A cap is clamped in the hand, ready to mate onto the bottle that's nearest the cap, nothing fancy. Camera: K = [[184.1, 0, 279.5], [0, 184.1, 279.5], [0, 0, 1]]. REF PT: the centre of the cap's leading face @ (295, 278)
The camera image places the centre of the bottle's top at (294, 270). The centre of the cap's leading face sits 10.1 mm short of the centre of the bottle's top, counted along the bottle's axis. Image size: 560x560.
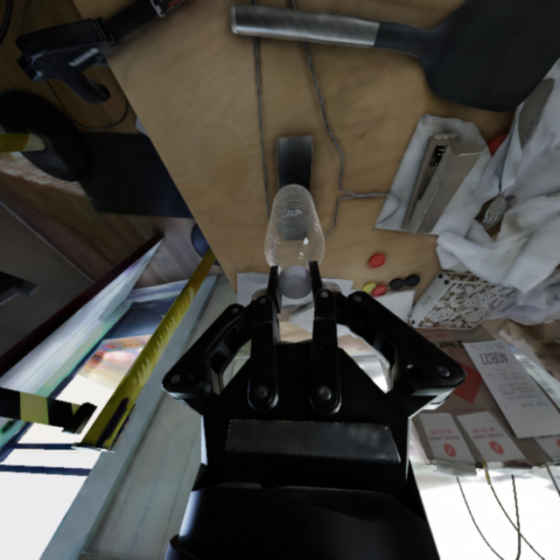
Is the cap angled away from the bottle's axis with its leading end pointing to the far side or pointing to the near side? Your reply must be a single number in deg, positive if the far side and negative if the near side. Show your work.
If it were straight, the cap would be seen about 39° from end-on
It's seen about 40° from end-on
Its tail end leans 40 - 39 = 1° to the far side, so its leading end points to the near side
=> -1
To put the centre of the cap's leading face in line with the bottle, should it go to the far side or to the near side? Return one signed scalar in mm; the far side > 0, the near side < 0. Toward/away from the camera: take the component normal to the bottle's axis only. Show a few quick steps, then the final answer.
Leading end at (295, 278), bottle at (294, 270)
Gap along the axis ≈ 10.1 mm
Pushed straight on, it lands at (294, 271)
Its miss has a component of 1.4 px to the far side
Scale that way ≈ 0.9 px/mm
Offset = 1.4 / 0.9 = 1.6 mm
=> -1.6
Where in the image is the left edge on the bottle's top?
(279, 270)
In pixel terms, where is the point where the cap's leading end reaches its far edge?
(295, 290)
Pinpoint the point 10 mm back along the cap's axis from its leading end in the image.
(295, 286)
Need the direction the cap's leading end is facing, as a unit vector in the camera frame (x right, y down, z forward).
[0.05, -0.65, 0.76]
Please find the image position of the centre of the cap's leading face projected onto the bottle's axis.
(295, 277)
